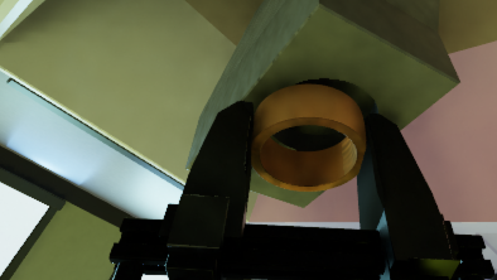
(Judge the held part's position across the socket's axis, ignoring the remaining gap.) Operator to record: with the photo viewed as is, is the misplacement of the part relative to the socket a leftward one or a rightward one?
Leftward
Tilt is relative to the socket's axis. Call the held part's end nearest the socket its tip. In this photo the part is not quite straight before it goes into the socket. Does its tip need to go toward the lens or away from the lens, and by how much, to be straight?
Toward the lens, 1.8°
